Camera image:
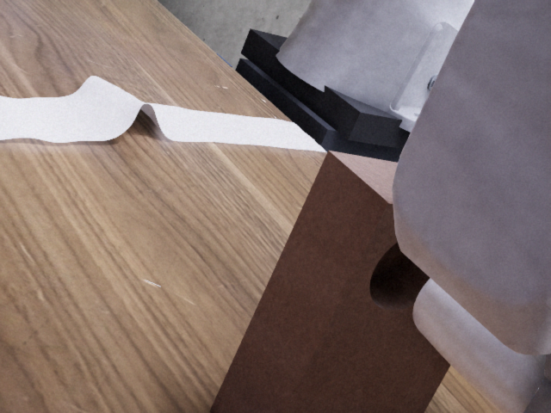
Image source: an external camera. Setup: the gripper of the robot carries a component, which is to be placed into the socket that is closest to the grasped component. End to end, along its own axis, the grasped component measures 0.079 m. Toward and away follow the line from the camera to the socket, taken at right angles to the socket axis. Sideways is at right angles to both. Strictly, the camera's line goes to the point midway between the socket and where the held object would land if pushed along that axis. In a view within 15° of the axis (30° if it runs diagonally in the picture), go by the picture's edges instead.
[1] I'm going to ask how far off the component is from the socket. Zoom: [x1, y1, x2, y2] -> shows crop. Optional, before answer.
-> [261, 123, 551, 413]
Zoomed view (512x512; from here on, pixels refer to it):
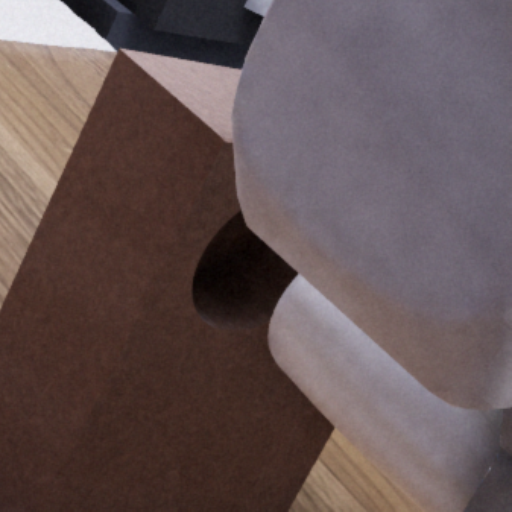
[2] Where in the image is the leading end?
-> (338, 303)
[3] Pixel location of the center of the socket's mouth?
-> (267, 261)
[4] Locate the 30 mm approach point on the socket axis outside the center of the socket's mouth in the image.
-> (377, 363)
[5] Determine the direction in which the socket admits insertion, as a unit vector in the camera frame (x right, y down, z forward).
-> [-0.49, -0.51, 0.71]
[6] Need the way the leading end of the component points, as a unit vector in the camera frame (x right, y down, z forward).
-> [-0.49, -0.52, 0.70]
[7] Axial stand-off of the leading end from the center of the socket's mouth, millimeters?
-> 17.7 mm
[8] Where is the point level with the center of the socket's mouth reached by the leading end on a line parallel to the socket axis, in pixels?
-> (275, 245)
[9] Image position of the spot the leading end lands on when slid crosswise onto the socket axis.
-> (330, 319)
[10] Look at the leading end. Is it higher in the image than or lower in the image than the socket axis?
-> higher
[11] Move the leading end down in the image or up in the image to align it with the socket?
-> down
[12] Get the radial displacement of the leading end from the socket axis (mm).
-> 3.4
